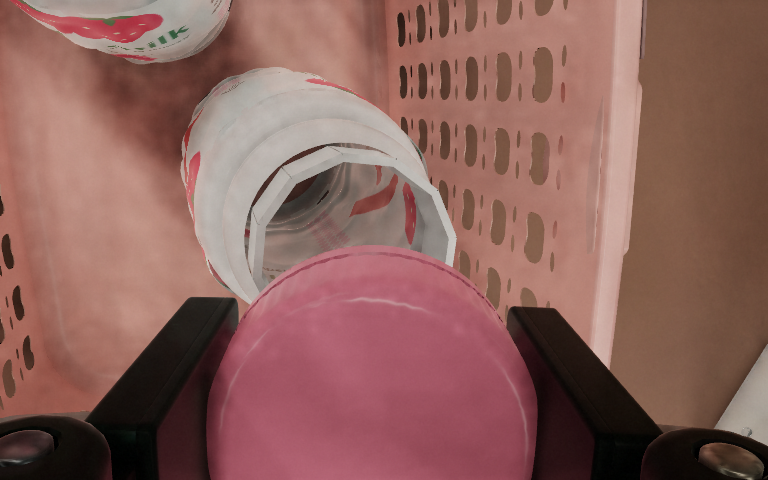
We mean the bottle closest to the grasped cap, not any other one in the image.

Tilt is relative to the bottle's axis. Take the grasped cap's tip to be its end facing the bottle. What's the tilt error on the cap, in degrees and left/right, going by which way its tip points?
12° right

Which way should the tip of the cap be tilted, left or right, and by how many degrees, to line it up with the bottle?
Left, 12 degrees

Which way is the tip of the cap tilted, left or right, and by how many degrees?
Right, 12 degrees

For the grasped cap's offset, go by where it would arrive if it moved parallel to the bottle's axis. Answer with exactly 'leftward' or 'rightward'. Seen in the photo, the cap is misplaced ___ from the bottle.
leftward

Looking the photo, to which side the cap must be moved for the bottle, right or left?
Right

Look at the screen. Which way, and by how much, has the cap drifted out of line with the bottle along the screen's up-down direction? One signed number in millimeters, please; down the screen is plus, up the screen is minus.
+12.7 mm
